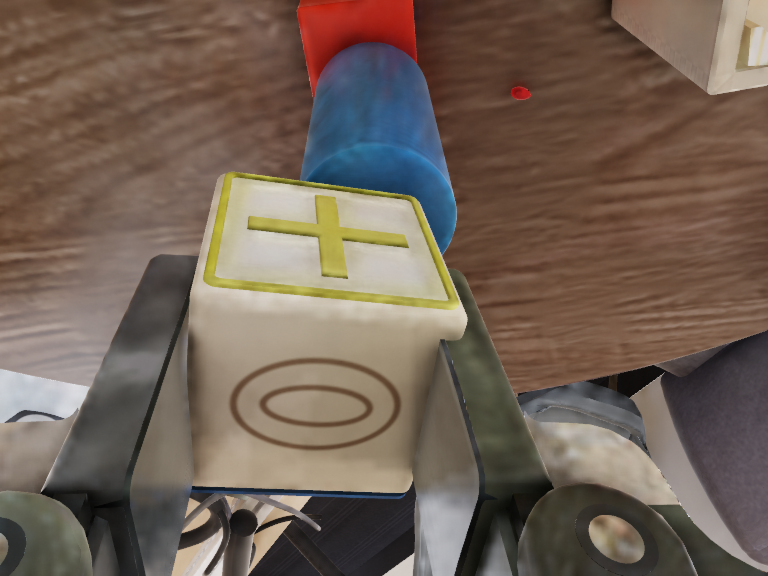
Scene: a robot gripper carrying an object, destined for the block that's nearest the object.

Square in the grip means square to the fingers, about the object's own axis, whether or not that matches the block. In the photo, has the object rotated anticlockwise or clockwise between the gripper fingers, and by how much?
It has rotated 5° clockwise between the fingers.
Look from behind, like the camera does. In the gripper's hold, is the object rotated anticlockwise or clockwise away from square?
It's rotated clockwise by 5 degrees.
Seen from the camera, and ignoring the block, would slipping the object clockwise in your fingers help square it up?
No
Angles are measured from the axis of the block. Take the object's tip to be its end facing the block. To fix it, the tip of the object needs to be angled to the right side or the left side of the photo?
It needs to be angled to the right side.
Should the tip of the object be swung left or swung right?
It should be swung right.
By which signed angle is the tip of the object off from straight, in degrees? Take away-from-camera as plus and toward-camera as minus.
+7°
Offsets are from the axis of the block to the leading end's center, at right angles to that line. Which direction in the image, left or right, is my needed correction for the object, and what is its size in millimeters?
Right, 11 mm
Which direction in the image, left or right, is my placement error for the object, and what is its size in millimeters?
Left, 11 mm
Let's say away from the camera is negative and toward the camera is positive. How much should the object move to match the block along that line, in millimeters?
-1 mm
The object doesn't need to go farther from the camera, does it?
Yes, it does.
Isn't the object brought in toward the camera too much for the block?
Yes
